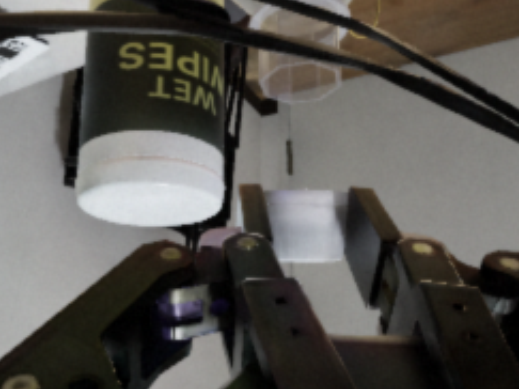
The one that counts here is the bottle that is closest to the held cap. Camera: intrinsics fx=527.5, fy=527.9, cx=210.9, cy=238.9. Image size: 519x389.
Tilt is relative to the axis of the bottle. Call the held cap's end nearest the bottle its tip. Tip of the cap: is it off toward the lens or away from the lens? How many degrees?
Toward the lens, 14°

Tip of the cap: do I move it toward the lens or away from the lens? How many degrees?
Away from the lens, 14°

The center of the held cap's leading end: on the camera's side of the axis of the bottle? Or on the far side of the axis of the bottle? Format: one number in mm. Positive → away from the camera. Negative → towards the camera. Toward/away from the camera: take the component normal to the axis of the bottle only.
13

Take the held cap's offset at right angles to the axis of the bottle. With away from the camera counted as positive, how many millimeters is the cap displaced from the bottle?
13 mm

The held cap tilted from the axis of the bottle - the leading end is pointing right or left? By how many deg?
Right, 2°
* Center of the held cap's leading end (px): [298, 193]
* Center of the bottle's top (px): [300, 83]
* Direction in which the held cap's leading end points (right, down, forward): [0.01, -1.00, -0.01]
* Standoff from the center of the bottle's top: 32 mm
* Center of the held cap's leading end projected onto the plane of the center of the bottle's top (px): [295, 104]
